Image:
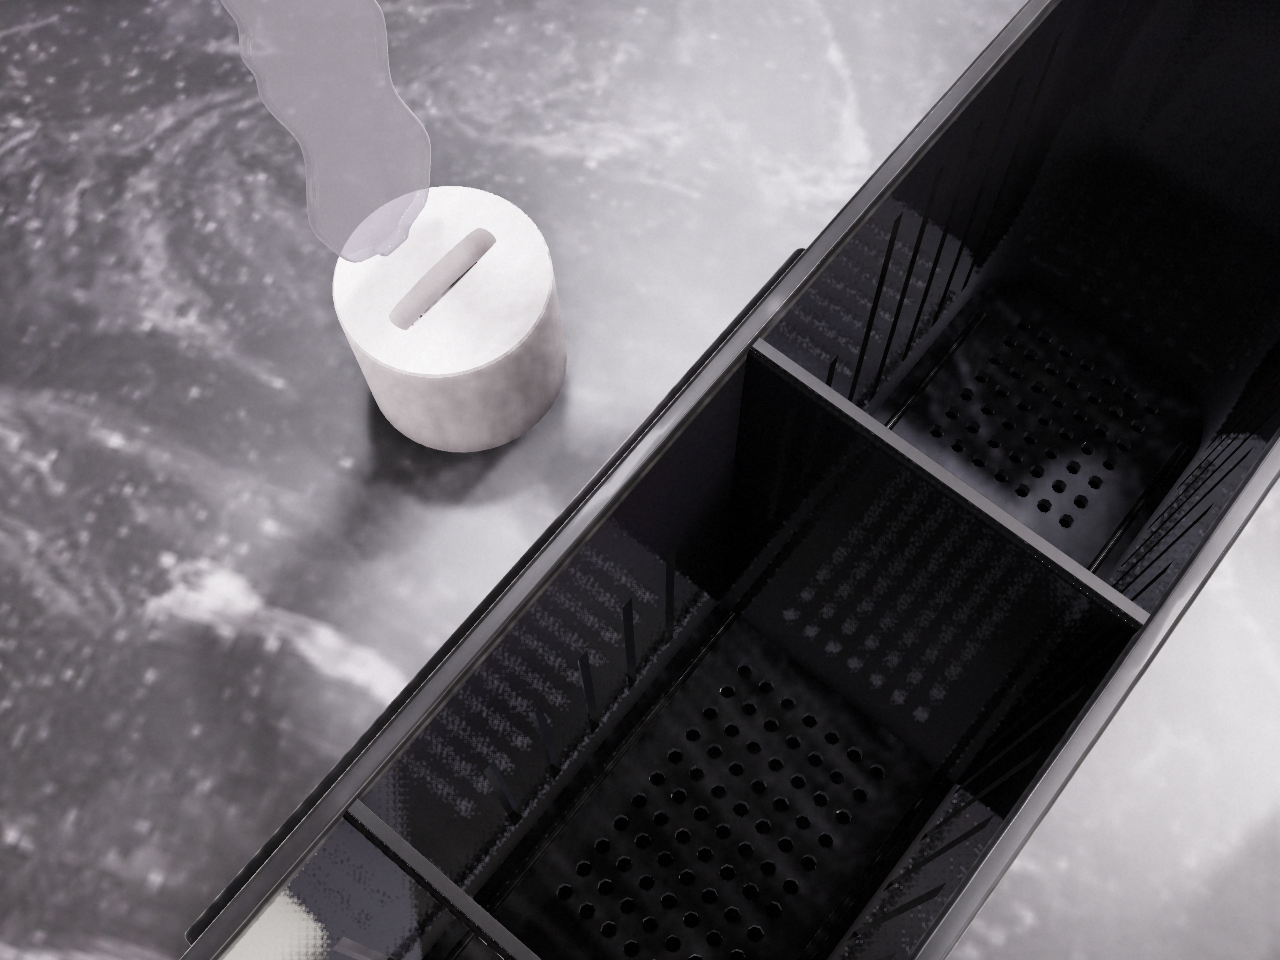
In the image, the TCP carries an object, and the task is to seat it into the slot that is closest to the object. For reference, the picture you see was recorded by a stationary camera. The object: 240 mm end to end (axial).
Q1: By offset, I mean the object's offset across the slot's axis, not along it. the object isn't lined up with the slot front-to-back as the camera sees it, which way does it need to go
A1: forward, toward the camera
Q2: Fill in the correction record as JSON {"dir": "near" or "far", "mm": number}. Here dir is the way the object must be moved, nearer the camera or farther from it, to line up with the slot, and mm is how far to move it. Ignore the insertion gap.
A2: {"dir": "near", "mm": 8.5}
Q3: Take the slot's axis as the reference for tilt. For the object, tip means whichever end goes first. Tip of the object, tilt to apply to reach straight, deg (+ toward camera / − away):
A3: -11°
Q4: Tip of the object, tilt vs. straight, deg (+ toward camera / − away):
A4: 11°
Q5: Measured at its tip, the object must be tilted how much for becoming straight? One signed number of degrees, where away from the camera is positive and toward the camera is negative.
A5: +11°
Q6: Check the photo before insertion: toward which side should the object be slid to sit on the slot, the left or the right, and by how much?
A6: The right, 6.8 mm
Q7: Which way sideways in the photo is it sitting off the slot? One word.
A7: left
